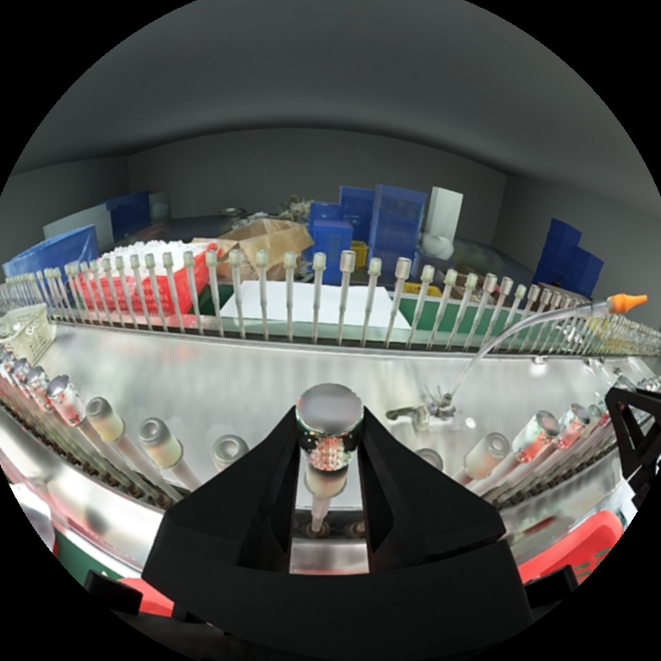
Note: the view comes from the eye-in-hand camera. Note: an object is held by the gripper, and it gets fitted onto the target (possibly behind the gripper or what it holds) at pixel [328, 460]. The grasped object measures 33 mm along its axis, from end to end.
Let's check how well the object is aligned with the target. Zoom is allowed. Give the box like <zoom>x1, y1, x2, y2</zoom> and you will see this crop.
<zoom>260, 390, 370, 500</zoom>
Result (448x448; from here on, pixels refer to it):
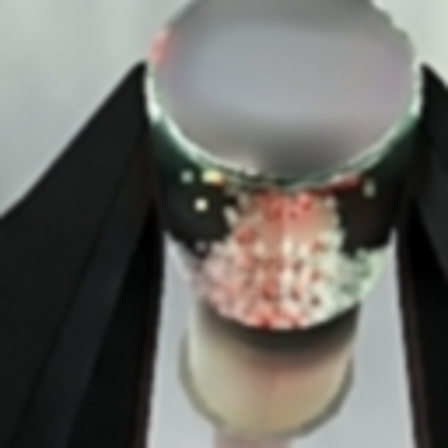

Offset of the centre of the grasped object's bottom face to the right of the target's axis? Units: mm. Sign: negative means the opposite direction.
-1.3

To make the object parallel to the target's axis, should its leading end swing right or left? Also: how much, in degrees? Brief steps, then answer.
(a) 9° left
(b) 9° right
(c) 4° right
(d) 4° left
Leading end at [279, 229]
30 mm back along its center line: [283, 81]
If it were straight, that would be at [305, 79]
The difference has a component of 20.8 px left
At about 10.78 px/mm, that's 20.8 / 10.78 = 1.9 mm
Its top leans asin(1.9 / 30) = 4° that way, so its leading end points right
So: d

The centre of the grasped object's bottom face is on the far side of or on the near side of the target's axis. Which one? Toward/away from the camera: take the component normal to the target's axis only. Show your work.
Leading end at [279, 229], target at [280, 285]
Gap along the axis ≈ 5.6 mm
Pushed straight on, it lands at [276, 250]
Its miss has a component of 33.4 px to the far side
Scale that way ≈ 7.25 px/mm
Offset = 33.4 / 7.25 = 4.6 mm
So: Far side

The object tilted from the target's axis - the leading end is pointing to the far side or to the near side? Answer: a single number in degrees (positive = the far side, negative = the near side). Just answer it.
1
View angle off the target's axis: 25°
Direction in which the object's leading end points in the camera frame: [-0.02, 0.81, 0.58]
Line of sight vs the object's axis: 28°
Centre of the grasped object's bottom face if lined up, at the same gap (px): [284, 265]
